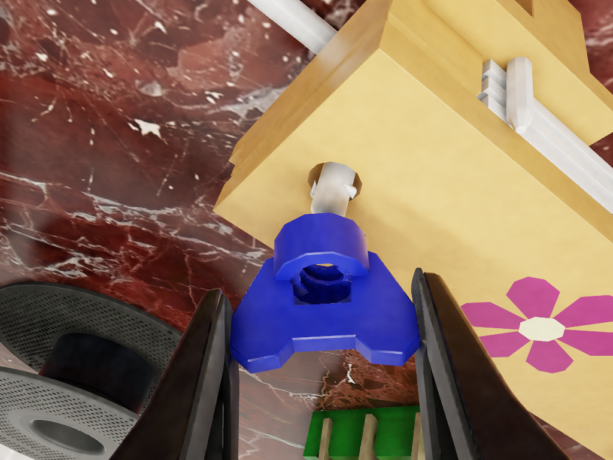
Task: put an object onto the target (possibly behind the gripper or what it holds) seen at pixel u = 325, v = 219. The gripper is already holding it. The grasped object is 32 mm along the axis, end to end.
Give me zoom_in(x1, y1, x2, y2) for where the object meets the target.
zoom_in(170, 160, 400, 390)
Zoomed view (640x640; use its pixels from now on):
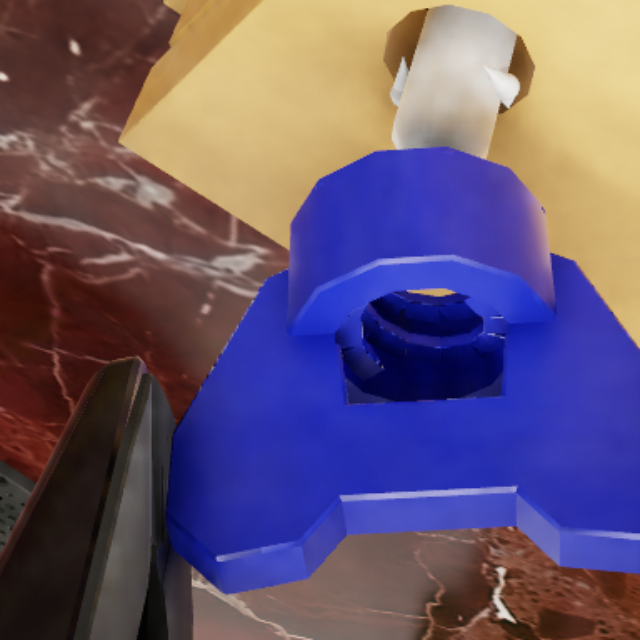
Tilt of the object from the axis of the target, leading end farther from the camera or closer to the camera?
Farther
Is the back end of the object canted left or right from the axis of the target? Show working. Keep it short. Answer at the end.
Leading end at (418, 233)
30 mm back along its center line: (431, 543)
If it were straight, that would be at (333, 546)
The difference has a component of 93.2 px right
At about 13.99 px/mm, that's 93.2 / 13.99 = 6.7 mm
Its back end leans asin(6.7 / 30) = 13° that way, so its leading end points left
So: Right
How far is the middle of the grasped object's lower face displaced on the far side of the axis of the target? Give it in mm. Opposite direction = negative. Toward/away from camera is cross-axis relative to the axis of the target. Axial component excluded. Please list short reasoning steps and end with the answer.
Leading end at (418, 233), target at (433, 165)
Gap along the axis ≈ 11.9 mm
Pushed straight on, it lands at (446, 132)
Its miss has a component of 35.2 px closer to the camera
Scale that way ≈ 7.42 px/mm
Offset = 35.2 / 7.42 = 4.7 mm
So: -4.7
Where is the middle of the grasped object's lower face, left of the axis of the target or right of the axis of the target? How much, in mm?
Right, 0.4 mm
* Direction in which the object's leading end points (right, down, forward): [-0.01, -0.72, 0.70]
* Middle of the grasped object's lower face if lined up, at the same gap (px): (405, 265)
